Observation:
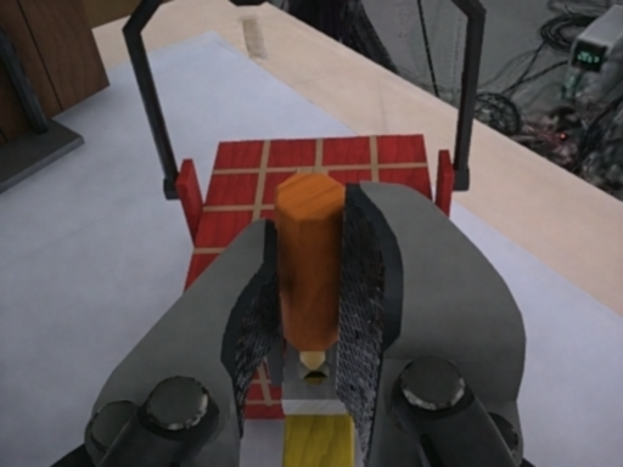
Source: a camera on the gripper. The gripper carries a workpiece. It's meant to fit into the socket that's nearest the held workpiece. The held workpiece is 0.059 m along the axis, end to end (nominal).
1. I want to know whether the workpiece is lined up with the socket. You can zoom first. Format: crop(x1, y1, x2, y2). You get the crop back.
crop(260, 280, 410, 430)
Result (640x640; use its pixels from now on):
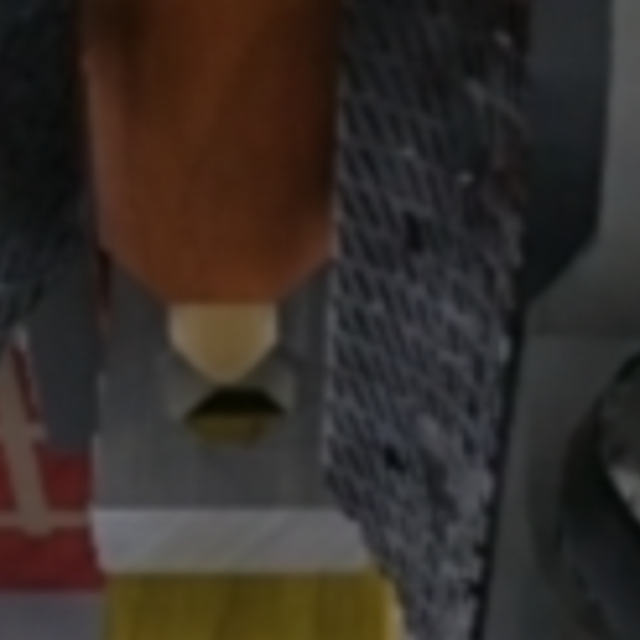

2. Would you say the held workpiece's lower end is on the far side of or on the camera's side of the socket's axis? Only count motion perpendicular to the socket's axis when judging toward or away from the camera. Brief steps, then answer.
Bottom at (224, 358), socket at (230, 384)
Gap along the axis ≈ 6.8 mm
Pushed straight in, it lands at (232, 422)
Its miss has a component of 38.8 px towards the camera
Scale that way ≈ 13.93 px/mm
Offset = 38.8 / 13.93 = 2.8 mm
Answer: Camera's side

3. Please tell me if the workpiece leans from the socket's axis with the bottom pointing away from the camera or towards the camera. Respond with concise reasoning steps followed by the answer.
Bottom at (224, 358)
30 mm back along its center line: (219, 46)
If it were straight, that would be at (182, 24)
The difference has a component of 25.8 px towards the camera
At about 14.74 px/mm, that's 25.8 / 14.74 = 1.8 mm
Its back end leans asin(1.8 / 30) = 3° that way, so its bottom points away from the camera
Answer: Away

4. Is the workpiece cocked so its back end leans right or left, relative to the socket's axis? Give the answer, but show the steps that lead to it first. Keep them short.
Bottom at (224, 358)
30 mm back along its center line: (219, 46)
If it were straight, that would be at (182, 24)
The difference has a component of 33.4 px right
At about 19.69 px/mm, that's 33.4 / 19.69 = 1.7 mm
Its back end leans asin(1.7 / 30) = 3° that way, so its bottom points left
Answer: Right

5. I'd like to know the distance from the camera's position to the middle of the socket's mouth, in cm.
16.9 cm

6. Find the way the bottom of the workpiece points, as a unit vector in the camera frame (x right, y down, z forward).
[0.01, 0.68, 0.73]
